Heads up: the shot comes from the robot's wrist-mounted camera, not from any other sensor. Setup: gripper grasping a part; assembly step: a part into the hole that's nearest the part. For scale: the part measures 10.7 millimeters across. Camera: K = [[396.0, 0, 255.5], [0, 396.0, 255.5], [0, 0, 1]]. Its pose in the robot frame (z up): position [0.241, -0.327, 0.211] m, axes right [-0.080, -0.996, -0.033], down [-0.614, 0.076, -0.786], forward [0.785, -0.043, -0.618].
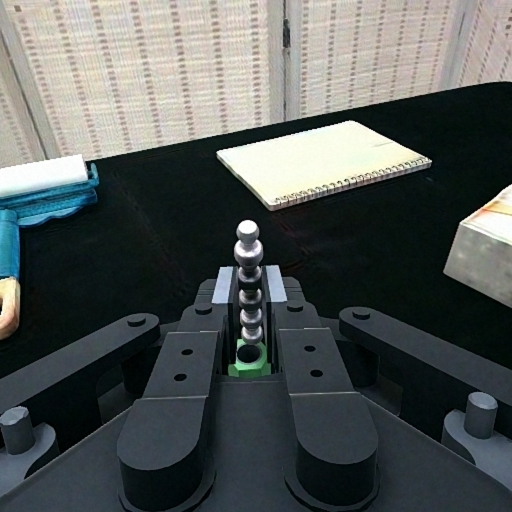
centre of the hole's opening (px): (248, 353)
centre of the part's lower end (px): (252, 335)
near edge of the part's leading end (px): (252, 345)
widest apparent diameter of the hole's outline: 24 px
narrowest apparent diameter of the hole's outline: 19 px
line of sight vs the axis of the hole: 38°
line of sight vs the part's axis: 28°
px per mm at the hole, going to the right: 2.0
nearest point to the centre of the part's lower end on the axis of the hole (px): (247, 344)
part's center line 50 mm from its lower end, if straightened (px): (247, 256)
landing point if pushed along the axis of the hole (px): (252, 344)

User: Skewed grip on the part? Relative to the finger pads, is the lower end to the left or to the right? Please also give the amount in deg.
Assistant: 0°

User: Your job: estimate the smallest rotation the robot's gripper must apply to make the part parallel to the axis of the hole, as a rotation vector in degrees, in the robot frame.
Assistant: [0, 13, 0]

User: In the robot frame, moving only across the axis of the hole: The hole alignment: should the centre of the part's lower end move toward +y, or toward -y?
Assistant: +y

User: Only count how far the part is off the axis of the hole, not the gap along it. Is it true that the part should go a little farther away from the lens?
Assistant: No

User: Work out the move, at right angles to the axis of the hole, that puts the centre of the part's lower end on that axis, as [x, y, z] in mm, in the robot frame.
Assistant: [-5.4, 2.6, 0.0]

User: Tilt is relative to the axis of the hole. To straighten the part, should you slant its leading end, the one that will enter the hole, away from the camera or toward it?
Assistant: toward

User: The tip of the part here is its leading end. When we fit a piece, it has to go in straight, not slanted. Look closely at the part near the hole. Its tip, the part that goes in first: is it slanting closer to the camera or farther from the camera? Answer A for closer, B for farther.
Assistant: B

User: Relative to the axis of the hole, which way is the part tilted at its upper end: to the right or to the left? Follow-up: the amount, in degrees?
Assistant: 0°
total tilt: 13°
